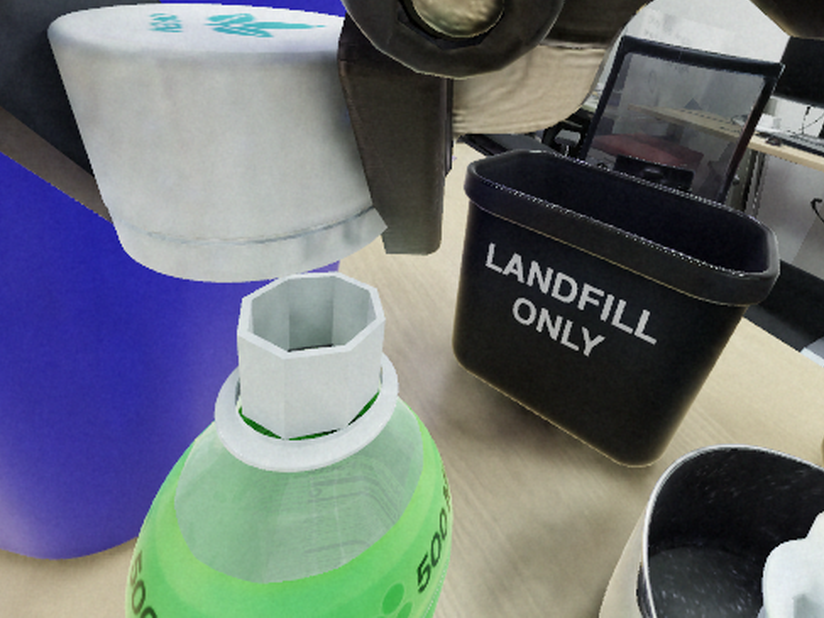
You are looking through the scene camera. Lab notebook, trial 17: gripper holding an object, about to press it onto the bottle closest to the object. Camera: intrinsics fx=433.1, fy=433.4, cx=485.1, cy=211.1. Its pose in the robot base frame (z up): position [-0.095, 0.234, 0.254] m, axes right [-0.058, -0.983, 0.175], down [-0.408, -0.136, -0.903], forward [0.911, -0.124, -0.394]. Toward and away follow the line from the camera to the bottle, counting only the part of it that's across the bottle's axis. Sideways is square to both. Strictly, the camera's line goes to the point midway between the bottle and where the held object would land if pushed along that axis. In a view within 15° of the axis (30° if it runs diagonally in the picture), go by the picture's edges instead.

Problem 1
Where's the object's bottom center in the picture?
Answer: [274, 206]

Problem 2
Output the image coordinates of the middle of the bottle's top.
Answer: [314, 308]

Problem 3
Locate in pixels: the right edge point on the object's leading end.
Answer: [396, 197]

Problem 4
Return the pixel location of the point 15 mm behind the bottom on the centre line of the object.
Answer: [254, 82]

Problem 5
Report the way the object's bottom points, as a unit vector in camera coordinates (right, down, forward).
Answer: [-0.10, 0.86, 0.49]

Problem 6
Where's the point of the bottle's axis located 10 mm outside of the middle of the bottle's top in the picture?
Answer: [316, 259]

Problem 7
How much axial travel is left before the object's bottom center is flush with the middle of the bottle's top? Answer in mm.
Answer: 25.4 mm

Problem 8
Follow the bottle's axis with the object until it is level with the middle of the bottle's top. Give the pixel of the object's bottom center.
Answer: [277, 364]

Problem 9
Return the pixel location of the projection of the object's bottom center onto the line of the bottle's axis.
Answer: [318, 172]

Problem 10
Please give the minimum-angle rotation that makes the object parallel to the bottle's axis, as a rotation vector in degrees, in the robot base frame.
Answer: [4, 6, 0]

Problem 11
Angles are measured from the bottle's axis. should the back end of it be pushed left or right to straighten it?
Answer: right

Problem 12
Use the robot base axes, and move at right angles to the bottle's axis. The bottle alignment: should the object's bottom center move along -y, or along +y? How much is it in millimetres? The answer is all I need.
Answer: 1.3 mm -y

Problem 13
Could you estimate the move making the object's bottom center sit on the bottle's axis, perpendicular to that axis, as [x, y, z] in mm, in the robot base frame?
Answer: [13.5, -1.3, 0.0]

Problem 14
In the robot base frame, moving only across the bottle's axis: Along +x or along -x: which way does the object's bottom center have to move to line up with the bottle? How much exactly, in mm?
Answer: 13.5 mm +x

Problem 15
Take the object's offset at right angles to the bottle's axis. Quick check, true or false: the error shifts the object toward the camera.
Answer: True

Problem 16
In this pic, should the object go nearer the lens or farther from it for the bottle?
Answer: Farther
